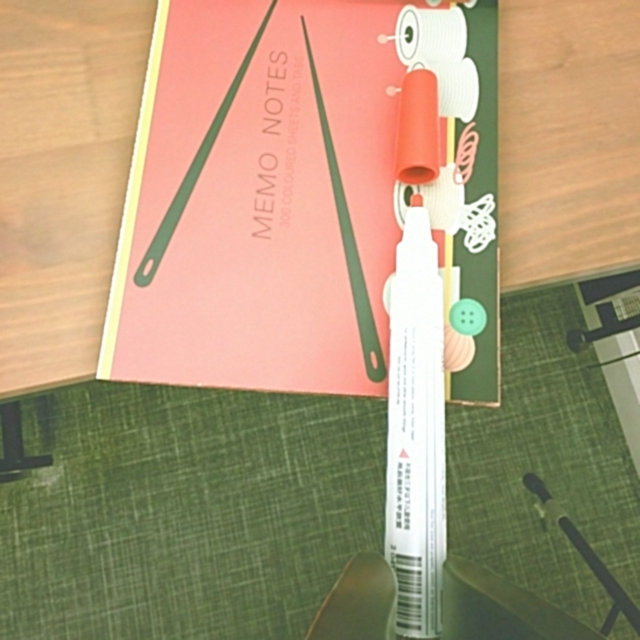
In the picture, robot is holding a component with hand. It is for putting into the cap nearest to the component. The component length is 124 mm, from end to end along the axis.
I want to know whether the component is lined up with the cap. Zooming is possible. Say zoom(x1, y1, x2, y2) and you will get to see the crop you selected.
zoom(350, 150, 530, 330)
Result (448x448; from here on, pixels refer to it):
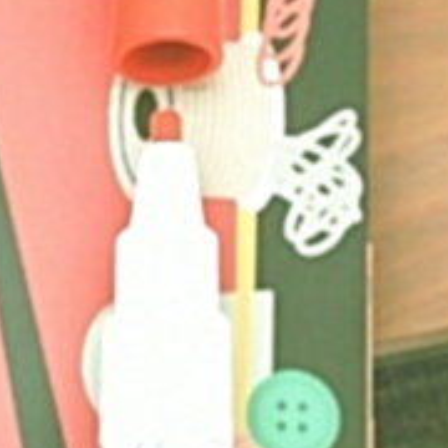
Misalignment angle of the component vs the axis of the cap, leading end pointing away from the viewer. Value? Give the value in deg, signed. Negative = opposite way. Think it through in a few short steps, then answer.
Leading end at [167, 112]
30 mm back along its center line: [165, 333]
If it were straight, that would be at [160, 337]
The difference has a component of 3.9 px toward the viewer
At about 2.09 px/mm, that's 3.9 / 2.09 = 1.9 mm
Its rear end leans asin(1.9 / 30) = 4° that way, so its leading end points away from the viewer
So: 4
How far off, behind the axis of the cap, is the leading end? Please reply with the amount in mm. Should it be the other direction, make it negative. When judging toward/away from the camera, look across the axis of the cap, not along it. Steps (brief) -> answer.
Leading end at [167, 112], cap at [166, 62]
Gap along the axis ≈ 9.0 mm
Pushed straight in, it lands at [169, 48]
Its miss has a component of 13.8 px toward the viewer
Scale that way ≈ 3.62 px/mm
Offset = 13.8 / 3.62 = 3.8 mm
So: -3.8
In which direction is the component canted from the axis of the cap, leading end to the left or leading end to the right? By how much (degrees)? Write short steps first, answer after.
Leading end at [167, 112]
30 mm back along its center line: [165, 333]
If it were straight, that would be at [160, 337]
The difference has a component of 4.9 px to the right
At about 8.2 px/mm, that's 4.9 / 8.2 = 0.6 mm
Its rear end leans asin(0.6 / 30) = 1° that way, so its leading end points to the left
So: 1° left
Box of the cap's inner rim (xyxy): [120, 39, 213, 82]
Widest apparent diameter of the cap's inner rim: 93 px
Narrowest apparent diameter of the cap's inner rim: 43 px
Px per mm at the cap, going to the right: 7.6
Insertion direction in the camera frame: [0.07, -0.98, 0.18]
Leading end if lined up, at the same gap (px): [164, 125]
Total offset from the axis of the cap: 3.8 mm
